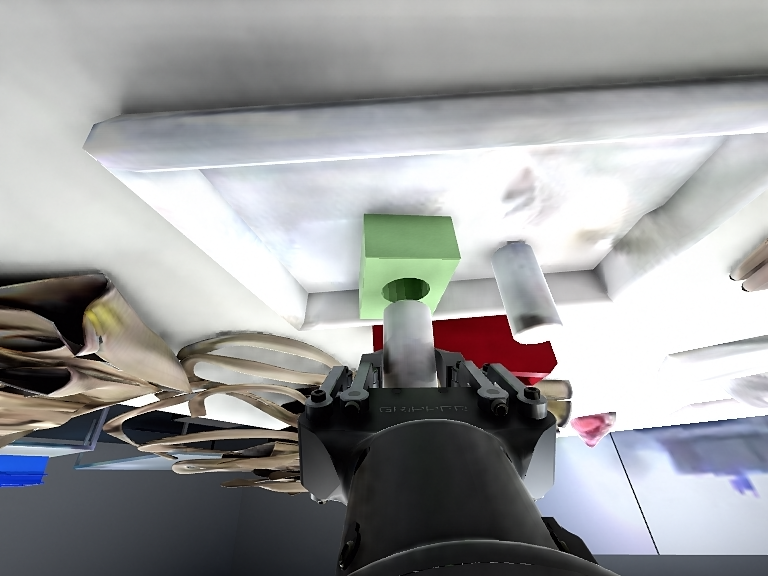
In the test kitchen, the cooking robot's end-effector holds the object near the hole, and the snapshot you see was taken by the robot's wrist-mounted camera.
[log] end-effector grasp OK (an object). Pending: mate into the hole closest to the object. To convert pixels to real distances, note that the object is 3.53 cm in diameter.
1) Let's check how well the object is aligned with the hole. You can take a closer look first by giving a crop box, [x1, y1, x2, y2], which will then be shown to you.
[330, 260, 480, 410]
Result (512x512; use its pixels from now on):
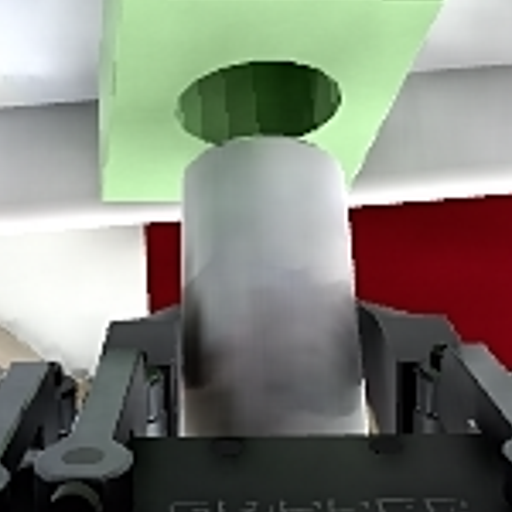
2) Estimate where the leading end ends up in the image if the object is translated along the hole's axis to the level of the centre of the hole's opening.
(255, 111)
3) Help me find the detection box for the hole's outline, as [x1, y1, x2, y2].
[174, 60, 342, 147]
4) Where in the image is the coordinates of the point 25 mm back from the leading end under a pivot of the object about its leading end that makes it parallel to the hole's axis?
(273, 275)
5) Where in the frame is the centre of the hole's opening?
(258, 106)
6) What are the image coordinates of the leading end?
(261, 170)
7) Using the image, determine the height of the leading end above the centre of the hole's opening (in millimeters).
15.3
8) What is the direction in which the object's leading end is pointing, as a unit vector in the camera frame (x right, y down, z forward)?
[-0.01, -0.85, 0.53]
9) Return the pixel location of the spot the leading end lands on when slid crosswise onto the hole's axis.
(264, 165)
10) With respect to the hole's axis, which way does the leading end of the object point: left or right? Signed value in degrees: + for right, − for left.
3
